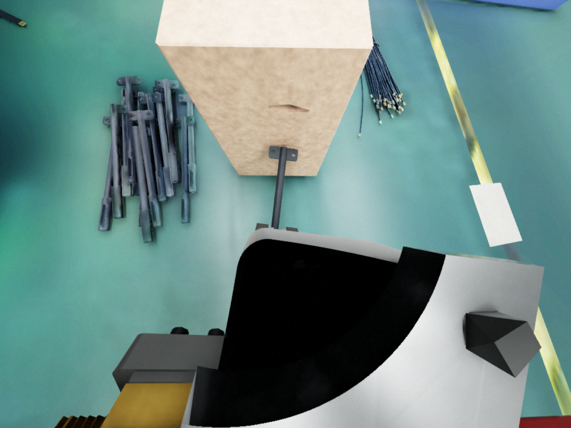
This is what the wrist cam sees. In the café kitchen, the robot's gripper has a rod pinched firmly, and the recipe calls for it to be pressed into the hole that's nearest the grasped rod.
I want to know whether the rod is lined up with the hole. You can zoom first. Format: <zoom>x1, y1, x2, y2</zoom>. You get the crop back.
<zoom>230, 130, 350, 250</zoom>
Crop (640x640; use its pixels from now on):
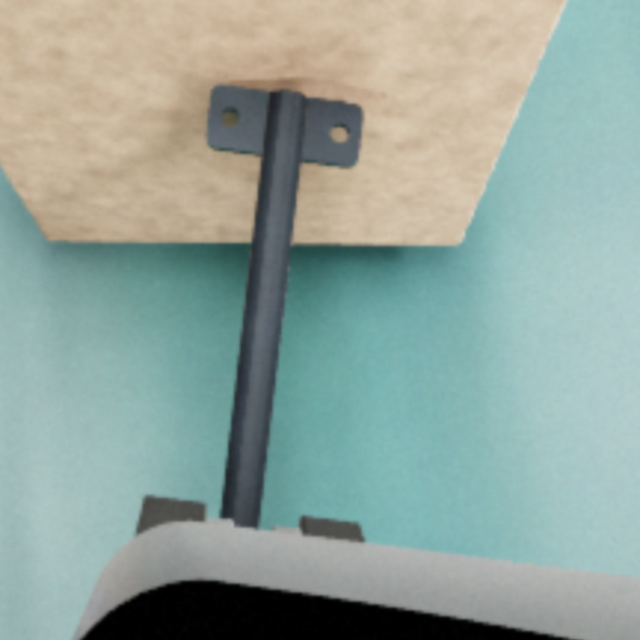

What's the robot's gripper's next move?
Swing the rod's rear end 6.0 degrees to the right and 11.5 degrees toward the viewer, pivoting on its leading end. Move the rod 2 mm to the right and 2 mm away from the viewer. Then push it straight in.
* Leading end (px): [288, 94]
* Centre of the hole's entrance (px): [308, 88]
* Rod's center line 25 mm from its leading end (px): [264, 306]
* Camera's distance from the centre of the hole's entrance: 11.7 cm
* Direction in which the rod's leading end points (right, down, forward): [0.11, -0.99, 0.00]
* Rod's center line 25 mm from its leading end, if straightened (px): [286, 296]
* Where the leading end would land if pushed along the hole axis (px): [288, 77]
